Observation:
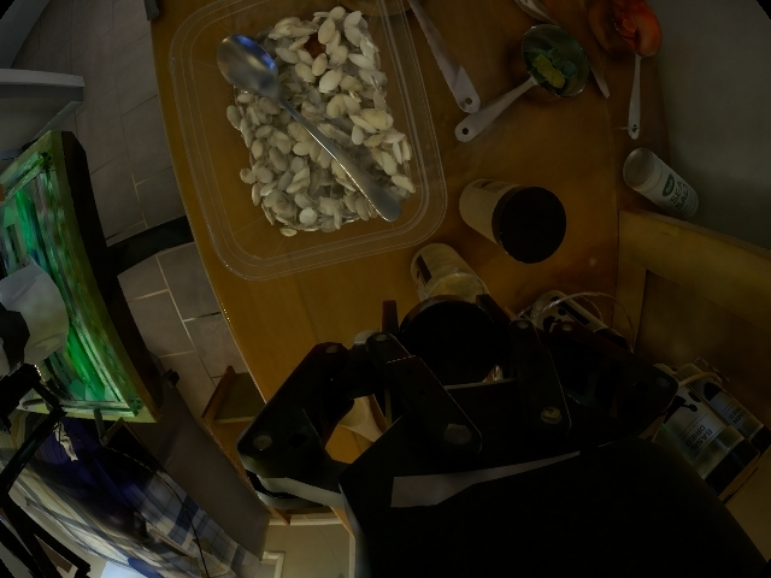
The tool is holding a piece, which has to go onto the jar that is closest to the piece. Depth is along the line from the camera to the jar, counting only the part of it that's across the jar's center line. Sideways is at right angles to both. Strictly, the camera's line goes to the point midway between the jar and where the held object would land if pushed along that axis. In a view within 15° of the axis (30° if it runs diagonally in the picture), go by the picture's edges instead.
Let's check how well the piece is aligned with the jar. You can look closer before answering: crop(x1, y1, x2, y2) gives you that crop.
crop(300, 210, 510, 420)
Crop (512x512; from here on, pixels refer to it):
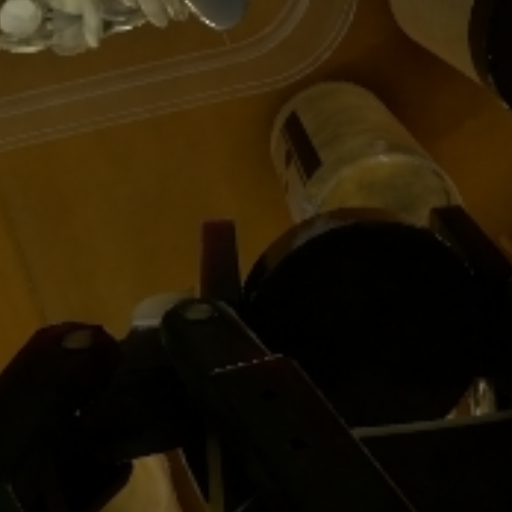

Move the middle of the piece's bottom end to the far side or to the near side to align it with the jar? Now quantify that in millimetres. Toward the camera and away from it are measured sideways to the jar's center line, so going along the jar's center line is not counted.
15.5 mm to the far side

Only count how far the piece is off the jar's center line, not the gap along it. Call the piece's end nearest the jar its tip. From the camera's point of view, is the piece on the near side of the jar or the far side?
The near side.

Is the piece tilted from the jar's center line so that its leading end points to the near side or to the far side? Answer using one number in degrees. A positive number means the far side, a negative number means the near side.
10

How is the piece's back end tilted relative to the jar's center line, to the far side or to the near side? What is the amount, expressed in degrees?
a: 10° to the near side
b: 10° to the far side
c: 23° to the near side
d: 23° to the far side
a

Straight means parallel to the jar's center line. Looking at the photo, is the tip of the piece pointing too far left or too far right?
It's pointing too far left.

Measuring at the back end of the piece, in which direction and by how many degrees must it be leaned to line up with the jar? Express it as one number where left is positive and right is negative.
+5°

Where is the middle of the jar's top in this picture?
[399, 255]

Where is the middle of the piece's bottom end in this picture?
[353, 321]

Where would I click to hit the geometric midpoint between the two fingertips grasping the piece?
[329, 250]

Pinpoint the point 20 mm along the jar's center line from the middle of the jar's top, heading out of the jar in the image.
[423, 295]

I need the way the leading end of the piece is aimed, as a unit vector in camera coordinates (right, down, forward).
[-0.05, -0.19, 0.98]

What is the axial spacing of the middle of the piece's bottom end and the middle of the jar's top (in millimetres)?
39.7

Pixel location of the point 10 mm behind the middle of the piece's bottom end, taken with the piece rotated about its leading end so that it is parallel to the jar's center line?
[365, 351]

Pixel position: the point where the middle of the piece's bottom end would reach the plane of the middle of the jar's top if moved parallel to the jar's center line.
[316, 233]

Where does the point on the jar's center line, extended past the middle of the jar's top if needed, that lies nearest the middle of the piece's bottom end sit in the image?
[451, 344]
